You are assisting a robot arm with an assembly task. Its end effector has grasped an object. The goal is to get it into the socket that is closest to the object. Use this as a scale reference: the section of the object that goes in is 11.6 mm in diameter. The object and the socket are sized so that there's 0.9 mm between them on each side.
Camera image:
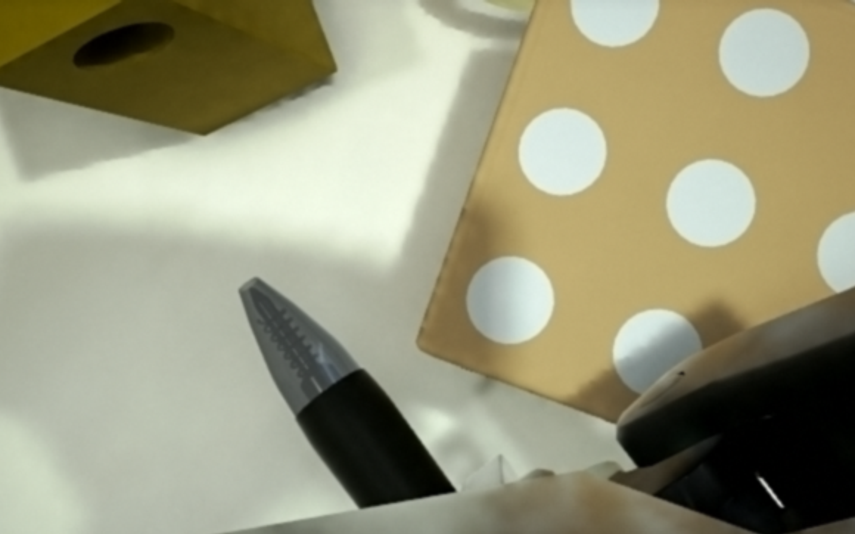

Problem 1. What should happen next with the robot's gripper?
Swing the object's rear end 16° left and 6° away from the camera, pivoting on its leading end. Shift the object 4.2 mm left and 1.8 mm toward the camera. Then push it straight in.

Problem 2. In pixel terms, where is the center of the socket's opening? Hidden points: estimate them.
(124, 47)

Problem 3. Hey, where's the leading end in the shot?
(248, 284)

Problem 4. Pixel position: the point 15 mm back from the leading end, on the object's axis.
(317, 376)

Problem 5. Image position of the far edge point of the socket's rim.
(131, 64)

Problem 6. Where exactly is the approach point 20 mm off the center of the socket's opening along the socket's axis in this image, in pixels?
(178, 191)

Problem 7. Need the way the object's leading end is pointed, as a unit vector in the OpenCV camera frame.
[-0.60, -0.79, 0.12]

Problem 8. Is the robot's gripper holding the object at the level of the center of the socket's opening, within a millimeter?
no

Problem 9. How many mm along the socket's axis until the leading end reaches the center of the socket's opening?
34.1 mm

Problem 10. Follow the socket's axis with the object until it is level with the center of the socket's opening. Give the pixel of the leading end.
(157, 41)

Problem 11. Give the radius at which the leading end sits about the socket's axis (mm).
4.6 mm
